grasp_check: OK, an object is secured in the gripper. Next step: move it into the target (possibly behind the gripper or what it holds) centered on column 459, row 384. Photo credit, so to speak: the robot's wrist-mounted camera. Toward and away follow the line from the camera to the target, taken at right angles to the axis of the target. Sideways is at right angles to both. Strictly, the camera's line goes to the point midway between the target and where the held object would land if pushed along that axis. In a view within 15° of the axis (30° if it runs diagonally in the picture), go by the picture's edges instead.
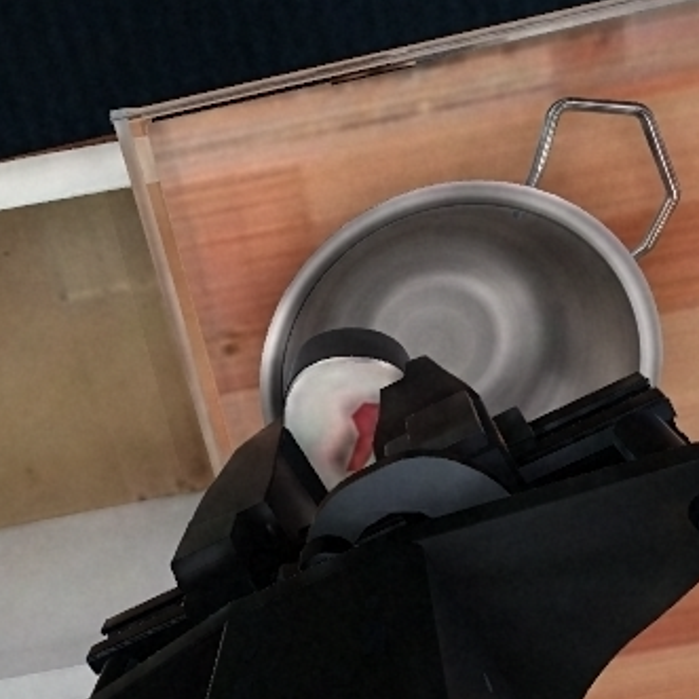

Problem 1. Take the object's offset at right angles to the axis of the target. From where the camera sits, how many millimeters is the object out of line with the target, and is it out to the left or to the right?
22.7 mm, to the left
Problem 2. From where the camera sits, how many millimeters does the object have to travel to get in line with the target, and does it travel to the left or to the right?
22.7 mm, to the right
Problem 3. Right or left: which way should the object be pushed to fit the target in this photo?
It should be pushed to the right.
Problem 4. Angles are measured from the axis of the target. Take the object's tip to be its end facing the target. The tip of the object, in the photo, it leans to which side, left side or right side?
right
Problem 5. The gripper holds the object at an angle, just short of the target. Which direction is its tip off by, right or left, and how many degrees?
Right, 6 degrees
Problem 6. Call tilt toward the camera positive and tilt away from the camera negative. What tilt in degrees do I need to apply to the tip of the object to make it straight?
+4°
